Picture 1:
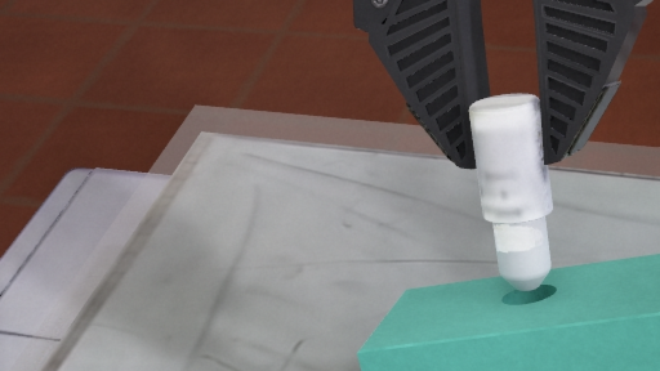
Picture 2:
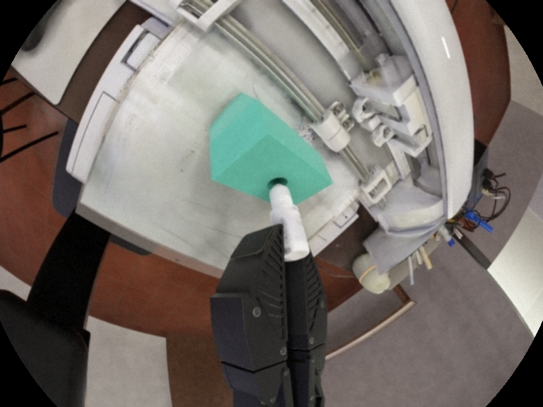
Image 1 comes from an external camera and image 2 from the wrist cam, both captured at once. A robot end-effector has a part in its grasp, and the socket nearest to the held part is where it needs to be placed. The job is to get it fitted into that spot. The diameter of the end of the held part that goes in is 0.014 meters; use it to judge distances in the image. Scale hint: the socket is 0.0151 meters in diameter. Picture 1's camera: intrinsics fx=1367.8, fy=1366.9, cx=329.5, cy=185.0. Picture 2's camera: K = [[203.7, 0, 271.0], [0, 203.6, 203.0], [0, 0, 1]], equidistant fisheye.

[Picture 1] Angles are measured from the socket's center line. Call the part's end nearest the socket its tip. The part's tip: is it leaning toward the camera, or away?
away
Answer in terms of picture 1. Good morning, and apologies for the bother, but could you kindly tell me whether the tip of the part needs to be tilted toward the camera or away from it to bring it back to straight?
Toward
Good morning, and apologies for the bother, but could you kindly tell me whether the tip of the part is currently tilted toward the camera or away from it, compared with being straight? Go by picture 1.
Away
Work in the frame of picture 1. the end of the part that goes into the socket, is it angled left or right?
left
